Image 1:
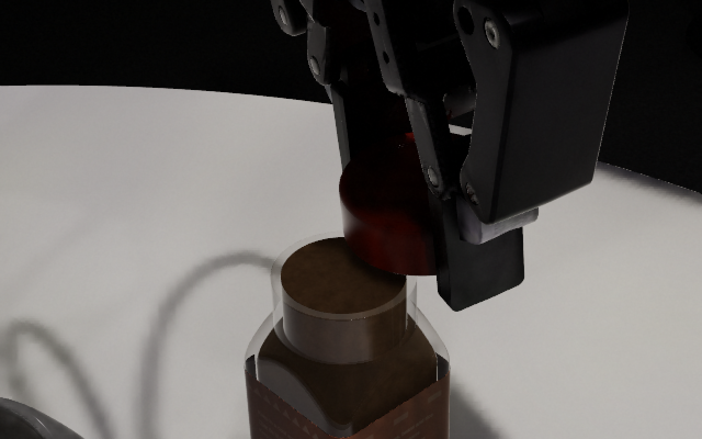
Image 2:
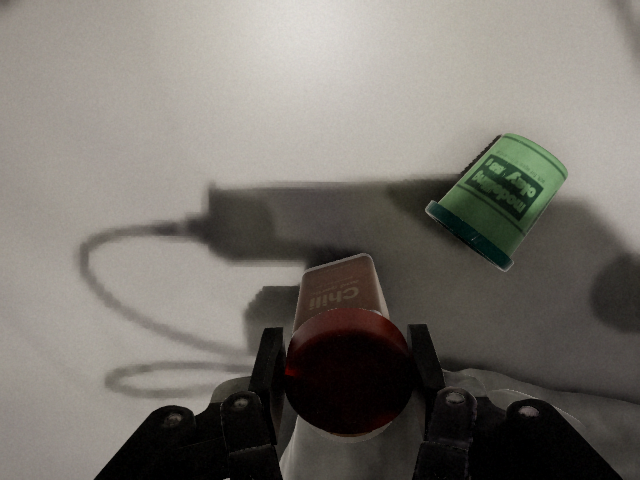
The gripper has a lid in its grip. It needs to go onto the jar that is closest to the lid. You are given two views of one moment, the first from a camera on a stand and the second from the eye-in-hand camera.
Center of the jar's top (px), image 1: [343, 273]
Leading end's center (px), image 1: [427, 223]
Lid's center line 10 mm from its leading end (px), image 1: [424, 192]
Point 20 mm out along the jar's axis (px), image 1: [341, 209]
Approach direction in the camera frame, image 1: [0.02, 0.82, 0.58]
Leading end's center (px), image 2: [347, 359]
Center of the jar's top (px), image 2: [349, 403]
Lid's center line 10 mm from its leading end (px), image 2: [348, 376]
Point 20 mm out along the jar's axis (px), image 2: [350, 438]
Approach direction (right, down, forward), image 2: [0.04, -0.31, 0.95]
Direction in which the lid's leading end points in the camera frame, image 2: [0.04, -0.39, 0.92]
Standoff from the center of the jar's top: 7.6 mm
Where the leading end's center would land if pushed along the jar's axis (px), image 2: [347, 348]
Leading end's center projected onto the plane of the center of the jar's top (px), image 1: [427, 246]
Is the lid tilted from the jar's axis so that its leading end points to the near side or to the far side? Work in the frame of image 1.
Far side
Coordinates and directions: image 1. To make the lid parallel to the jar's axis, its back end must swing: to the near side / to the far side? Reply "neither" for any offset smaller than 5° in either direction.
neither
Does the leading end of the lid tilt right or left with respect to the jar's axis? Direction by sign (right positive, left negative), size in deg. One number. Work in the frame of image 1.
4.1
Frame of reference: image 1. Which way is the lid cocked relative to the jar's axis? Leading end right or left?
Right
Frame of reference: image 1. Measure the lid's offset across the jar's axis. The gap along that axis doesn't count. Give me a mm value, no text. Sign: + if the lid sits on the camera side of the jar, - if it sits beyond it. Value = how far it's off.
-11.2
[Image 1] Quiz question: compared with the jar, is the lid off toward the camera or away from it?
Away from it
